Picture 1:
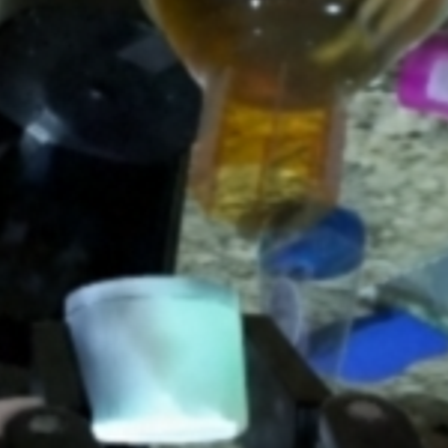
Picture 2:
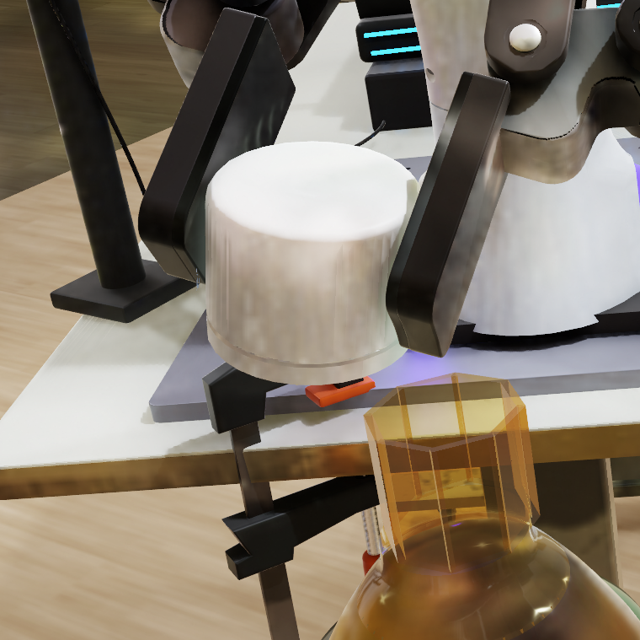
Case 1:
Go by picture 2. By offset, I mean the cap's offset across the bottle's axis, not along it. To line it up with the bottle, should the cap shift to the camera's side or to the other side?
the other side
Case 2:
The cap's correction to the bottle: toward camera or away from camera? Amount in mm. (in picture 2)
Away from camera, 3.6 mm.
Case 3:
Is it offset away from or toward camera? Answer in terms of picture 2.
Toward
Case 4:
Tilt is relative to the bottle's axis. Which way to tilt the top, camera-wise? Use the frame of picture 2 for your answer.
Away from the camera.
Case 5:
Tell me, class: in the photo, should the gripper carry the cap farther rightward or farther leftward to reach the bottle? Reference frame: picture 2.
It should carry it farther rightward.
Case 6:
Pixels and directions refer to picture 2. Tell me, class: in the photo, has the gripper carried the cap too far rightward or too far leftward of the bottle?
It has carried it too far leftward.
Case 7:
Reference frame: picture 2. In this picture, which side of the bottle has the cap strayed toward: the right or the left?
It has strayed toward the left.
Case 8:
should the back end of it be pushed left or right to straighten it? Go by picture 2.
left
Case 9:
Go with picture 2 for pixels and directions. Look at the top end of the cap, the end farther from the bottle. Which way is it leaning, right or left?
Right
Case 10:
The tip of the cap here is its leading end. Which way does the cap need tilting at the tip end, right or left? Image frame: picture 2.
Right
